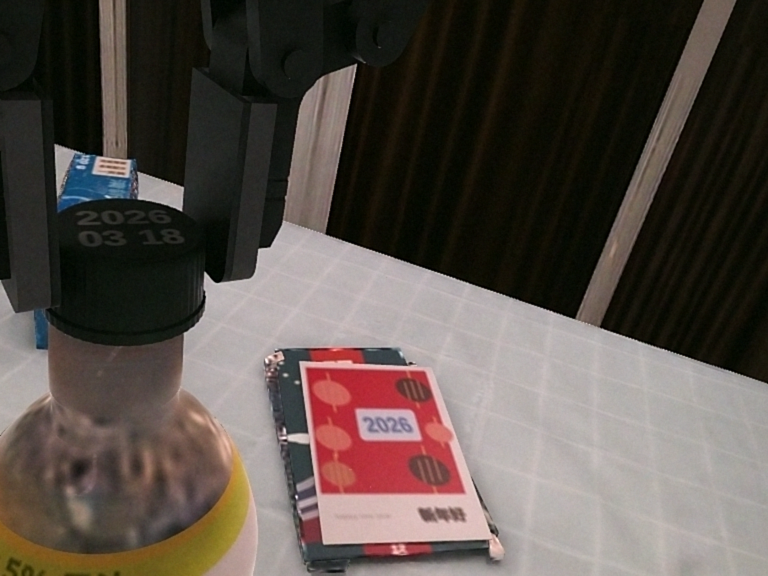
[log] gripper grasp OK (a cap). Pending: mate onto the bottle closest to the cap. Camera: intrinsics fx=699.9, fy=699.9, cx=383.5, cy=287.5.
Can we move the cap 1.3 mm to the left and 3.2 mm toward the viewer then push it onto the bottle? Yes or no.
Yes. It's already straight, so go ahead.
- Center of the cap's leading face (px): (125, 302)
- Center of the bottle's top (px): (118, 321)
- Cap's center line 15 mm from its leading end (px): (127, 235)
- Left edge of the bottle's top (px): (47, 321)
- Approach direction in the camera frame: [-0.20, 0.85, 0.48]
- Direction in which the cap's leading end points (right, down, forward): [-0.20, 0.86, 0.47]
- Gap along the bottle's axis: 2.4 mm
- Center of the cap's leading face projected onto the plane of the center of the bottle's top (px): (125, 312)
